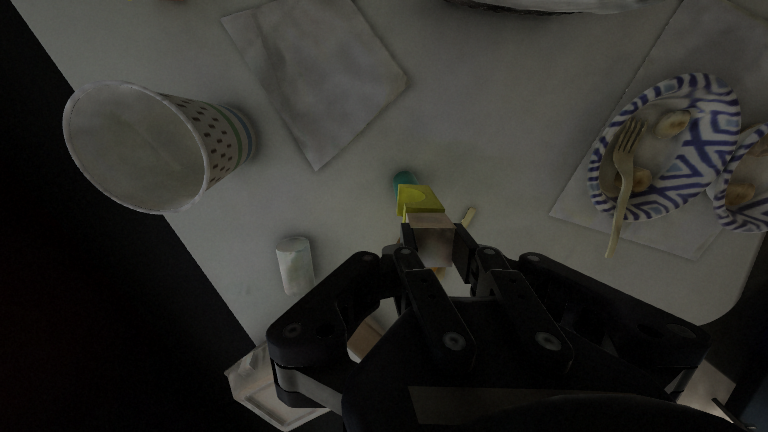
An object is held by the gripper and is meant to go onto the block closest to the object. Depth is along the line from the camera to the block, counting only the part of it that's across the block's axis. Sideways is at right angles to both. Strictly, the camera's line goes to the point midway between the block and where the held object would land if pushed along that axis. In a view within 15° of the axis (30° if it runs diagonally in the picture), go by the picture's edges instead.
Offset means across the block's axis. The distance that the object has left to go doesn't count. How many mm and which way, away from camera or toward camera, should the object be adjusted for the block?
1.5 mm toward the camera.

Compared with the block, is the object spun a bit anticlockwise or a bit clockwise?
anticlockwise

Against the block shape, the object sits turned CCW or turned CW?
CCW

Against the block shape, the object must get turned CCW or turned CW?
CW

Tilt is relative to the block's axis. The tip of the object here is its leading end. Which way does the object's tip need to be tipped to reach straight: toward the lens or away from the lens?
Toward the lens, by 4.4°.

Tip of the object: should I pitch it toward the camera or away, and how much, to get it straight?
Toward, 4.4°
